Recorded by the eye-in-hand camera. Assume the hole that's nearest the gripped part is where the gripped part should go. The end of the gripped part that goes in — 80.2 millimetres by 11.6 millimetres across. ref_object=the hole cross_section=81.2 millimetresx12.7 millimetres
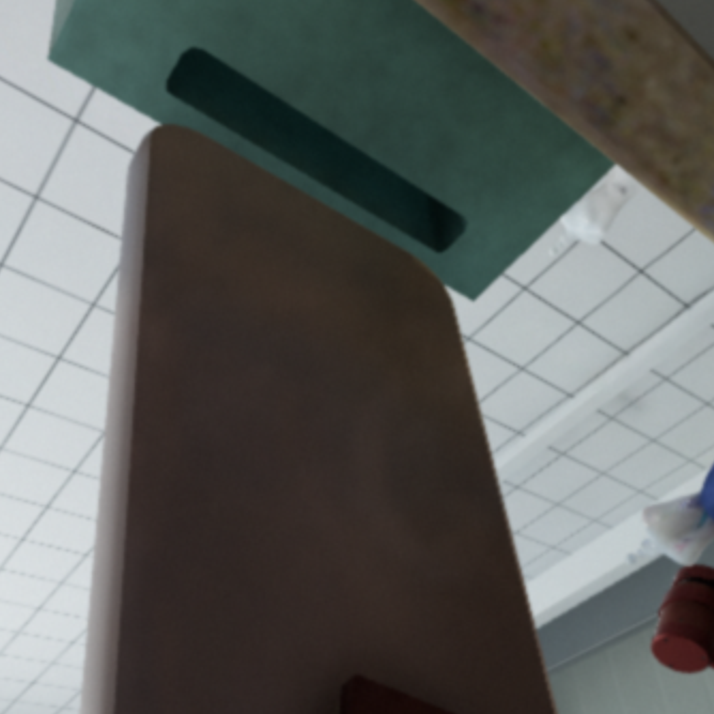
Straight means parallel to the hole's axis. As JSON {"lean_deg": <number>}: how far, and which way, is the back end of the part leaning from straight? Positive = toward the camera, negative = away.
{"lean_deg": 4.0}
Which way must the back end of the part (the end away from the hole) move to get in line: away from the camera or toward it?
Away from the camera
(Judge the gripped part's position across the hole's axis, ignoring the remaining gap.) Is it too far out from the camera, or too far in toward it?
Too far out from the camera, 2 mm.
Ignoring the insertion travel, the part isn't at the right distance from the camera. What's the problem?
It's too far from the camera.
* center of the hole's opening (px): x=332, y=162
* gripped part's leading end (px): x=302, y=213
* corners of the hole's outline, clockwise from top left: x=189, y=40, x=472, y=222, x=441, y=255, x=161, y=89
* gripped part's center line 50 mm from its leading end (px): x=319, y=359
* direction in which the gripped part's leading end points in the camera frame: [-0.15, -0.81, 0.57]
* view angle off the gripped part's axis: 33.5°
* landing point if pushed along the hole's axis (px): x=298, y=174
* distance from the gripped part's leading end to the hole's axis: 9 mm
